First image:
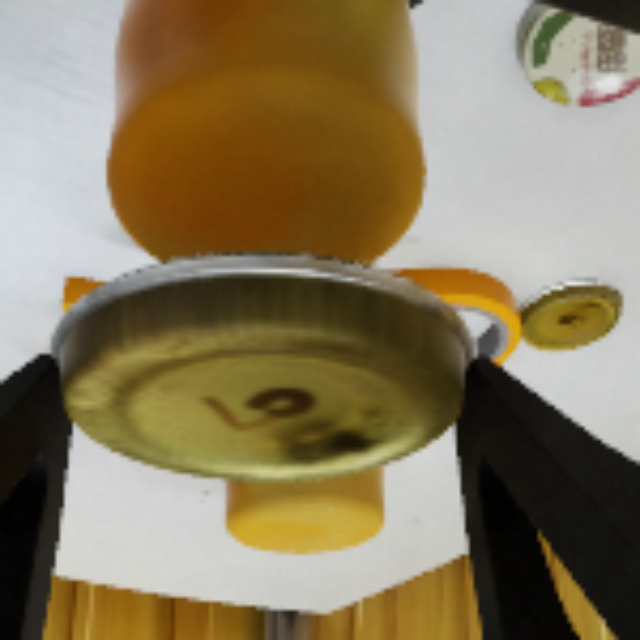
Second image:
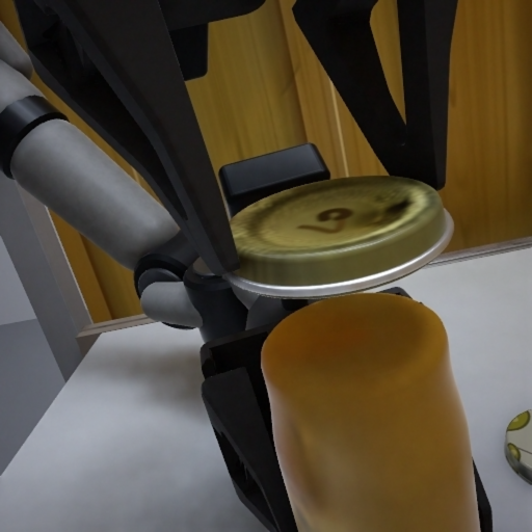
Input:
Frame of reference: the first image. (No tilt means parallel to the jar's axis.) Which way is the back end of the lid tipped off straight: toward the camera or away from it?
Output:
The back end is tipped away from the camera.
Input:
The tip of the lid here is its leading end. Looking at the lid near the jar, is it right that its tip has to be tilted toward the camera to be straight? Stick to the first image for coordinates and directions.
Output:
No
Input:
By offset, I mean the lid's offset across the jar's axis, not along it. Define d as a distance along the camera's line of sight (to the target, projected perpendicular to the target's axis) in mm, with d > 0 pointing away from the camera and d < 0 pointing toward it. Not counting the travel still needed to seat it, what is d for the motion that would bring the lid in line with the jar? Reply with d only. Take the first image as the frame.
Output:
-2.2
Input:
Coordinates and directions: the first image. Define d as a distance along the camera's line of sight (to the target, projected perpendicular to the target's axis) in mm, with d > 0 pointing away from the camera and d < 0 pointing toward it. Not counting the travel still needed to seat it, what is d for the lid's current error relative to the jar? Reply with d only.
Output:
2.2
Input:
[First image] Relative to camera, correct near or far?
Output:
Near
